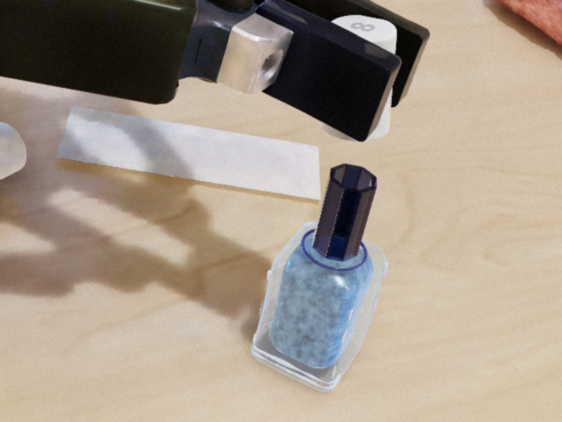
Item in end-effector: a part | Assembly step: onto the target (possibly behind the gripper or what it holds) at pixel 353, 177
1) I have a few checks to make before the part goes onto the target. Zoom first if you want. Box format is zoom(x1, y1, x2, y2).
zoom(230, 0, 470, 240)
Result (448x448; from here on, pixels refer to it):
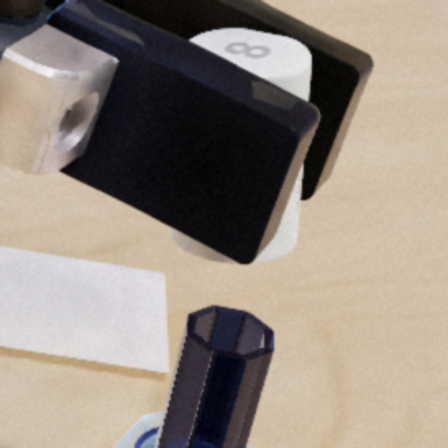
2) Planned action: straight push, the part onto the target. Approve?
Not yet. Tilt the part's tail end 9.1° right and 3.0° to the near side, pivoting on its lower end. Move the part 3.2 mm right. Then slide it straight on.
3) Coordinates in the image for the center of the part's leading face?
(233, 235)
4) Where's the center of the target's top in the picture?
(231, 332)
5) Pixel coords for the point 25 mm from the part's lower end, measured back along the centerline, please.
(246, 68)
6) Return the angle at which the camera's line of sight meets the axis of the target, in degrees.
57.1°
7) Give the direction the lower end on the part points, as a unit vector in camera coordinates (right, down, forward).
[-0.04, 0.85, 0.52]
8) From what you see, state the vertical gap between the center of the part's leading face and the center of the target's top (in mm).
15.3 mm
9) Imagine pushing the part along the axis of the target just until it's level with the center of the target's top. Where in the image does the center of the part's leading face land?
(209, 324)
